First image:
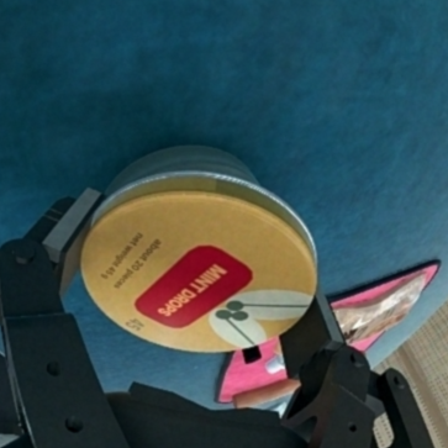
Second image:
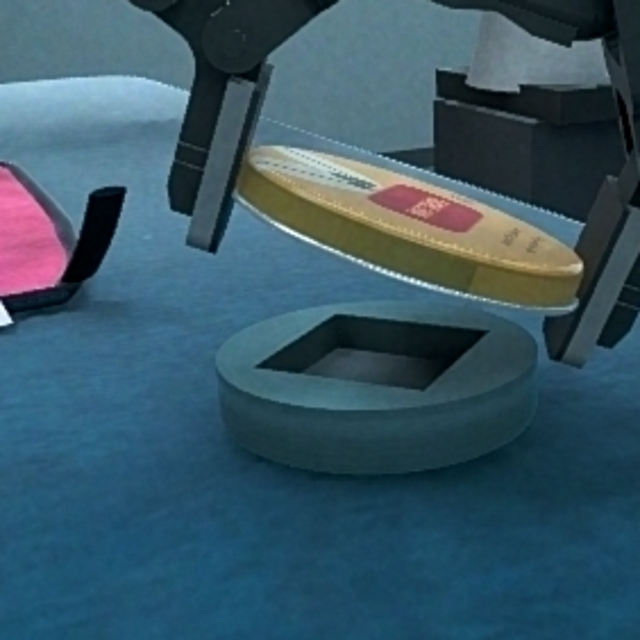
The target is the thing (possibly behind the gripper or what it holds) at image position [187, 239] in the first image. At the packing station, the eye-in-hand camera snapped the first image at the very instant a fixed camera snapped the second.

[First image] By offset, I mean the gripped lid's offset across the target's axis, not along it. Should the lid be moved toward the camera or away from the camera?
away from the camera
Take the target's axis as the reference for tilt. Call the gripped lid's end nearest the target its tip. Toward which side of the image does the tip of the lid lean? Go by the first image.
Right
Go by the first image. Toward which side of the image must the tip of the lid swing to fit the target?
Left
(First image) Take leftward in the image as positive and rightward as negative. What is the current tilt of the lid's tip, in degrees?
-18°
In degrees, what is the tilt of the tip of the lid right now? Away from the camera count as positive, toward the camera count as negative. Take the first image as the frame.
+10°
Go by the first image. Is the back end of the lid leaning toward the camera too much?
Yes
